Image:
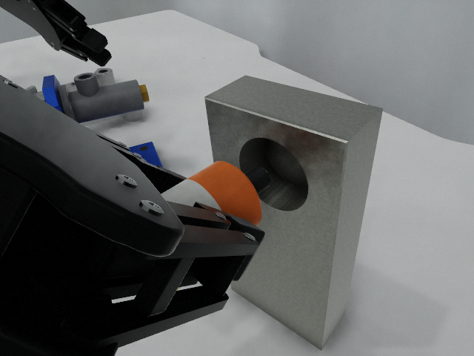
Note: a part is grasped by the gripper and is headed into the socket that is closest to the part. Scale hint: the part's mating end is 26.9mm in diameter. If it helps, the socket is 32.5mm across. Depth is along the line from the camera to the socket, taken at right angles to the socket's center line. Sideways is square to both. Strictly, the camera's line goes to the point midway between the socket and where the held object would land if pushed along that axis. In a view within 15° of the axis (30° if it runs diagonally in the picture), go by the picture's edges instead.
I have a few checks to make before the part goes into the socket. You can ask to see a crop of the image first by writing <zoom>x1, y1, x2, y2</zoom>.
<zoom>170, 110, 330, 270</zoom>
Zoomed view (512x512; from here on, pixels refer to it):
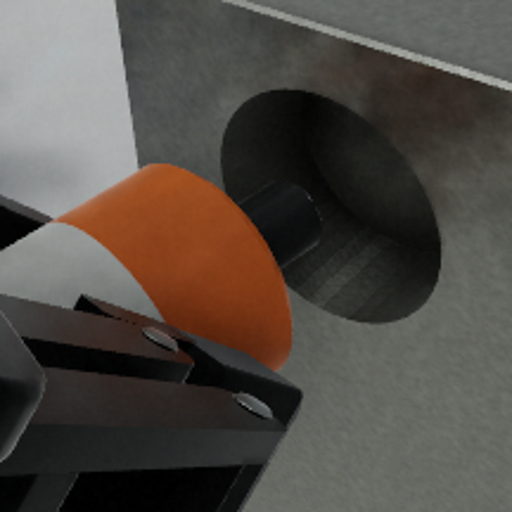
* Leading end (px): [297, 210]
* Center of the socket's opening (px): [324, 211]
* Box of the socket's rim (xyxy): [221, 88, 441, 323]
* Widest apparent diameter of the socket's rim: 270 px
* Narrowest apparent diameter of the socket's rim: 174 px
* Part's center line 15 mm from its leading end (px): [202, 274]
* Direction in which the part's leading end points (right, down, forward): [0.74, -0.47, 0.49]
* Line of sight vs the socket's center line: 50 degrees
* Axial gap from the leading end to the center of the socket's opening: 4.6 mm
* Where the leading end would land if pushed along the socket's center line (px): [320, 191]
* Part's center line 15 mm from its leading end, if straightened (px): [215, 278]
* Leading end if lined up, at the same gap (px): [301, 230]
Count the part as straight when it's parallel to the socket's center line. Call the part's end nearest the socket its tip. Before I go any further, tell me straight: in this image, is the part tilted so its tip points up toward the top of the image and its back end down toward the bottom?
No
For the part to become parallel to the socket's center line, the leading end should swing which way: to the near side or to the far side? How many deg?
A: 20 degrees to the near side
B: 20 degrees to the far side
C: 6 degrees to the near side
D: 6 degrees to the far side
D
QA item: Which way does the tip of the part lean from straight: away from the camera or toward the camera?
The tip leans 6° toward the camera.
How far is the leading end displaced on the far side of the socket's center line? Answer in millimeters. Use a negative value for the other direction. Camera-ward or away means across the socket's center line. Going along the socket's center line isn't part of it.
-1.8
